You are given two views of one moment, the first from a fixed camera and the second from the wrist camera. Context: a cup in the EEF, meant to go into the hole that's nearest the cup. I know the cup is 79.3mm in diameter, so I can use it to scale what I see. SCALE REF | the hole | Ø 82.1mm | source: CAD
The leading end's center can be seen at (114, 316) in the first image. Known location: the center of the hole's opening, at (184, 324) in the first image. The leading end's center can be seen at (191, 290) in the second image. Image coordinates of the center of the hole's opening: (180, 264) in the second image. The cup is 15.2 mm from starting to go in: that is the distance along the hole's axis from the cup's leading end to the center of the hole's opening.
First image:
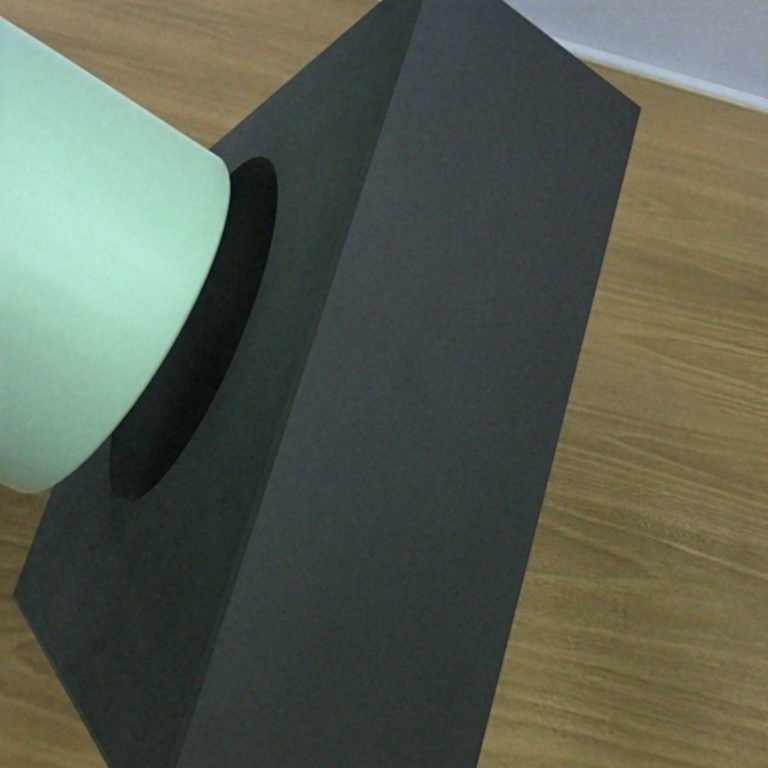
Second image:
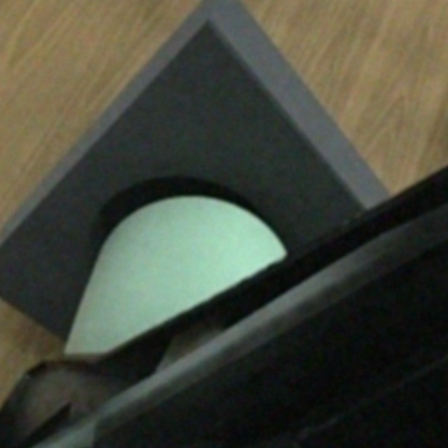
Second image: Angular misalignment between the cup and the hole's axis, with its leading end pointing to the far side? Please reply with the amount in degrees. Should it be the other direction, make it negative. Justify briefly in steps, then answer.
If it were straight, the cup would be seen about 42° from end-on
It's seen about 33° from end-on
Its back end leans 42 - 33 = 9° to the near side, so its leading end points to the far side
So: 9
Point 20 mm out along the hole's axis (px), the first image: (96, 288)
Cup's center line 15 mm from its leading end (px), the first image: (46, 278)
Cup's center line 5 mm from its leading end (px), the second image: (190, 297)
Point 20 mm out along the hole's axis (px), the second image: (174, 296)
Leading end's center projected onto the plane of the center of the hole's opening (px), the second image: (195, 266)
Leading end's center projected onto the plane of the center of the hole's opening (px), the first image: (183, 343)

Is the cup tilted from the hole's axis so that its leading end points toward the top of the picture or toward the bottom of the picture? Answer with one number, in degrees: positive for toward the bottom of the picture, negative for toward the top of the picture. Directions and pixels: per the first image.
8

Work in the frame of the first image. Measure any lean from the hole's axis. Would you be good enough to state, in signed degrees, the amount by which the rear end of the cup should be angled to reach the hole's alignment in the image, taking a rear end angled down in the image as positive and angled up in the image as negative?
+8°
